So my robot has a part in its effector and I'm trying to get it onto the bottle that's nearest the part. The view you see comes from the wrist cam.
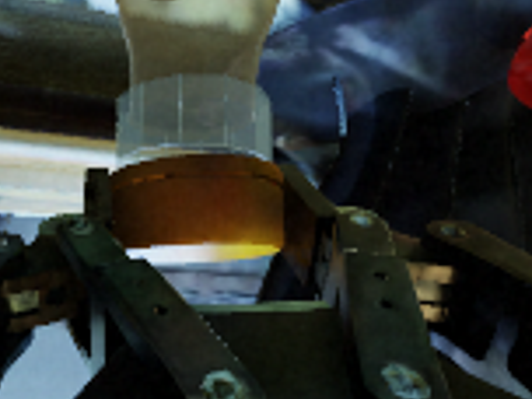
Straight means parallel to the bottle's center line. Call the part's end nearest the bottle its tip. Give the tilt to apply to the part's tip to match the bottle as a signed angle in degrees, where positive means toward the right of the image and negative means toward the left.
+3°

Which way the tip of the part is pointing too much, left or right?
It points too much to the left.

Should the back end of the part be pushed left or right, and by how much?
Left, 3°
